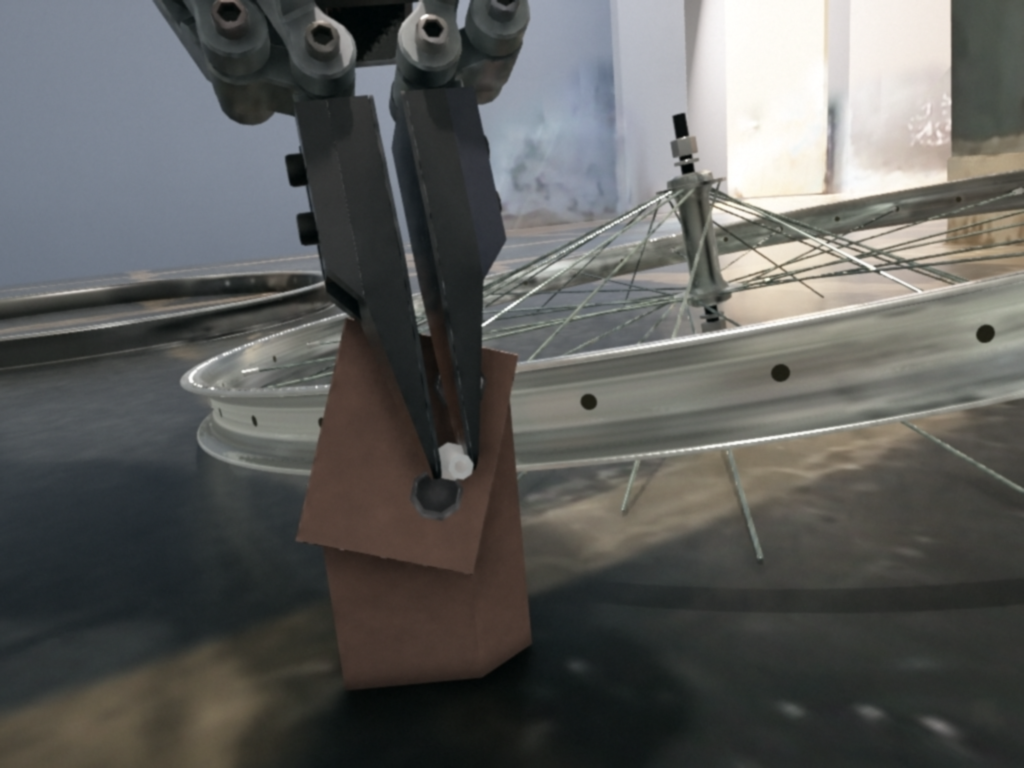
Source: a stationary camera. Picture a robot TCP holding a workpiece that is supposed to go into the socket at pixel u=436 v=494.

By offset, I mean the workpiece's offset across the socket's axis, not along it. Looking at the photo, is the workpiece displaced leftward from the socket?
No

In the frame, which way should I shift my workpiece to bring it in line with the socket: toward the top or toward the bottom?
bottom

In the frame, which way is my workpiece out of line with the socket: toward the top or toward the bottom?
top

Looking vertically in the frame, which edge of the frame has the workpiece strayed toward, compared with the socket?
The top edge

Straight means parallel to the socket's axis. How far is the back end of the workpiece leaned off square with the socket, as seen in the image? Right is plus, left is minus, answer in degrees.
7°

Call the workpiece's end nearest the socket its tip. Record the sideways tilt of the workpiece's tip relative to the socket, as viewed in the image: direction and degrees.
Left, 7°

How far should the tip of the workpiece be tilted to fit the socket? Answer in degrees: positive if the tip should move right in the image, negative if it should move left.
+7°
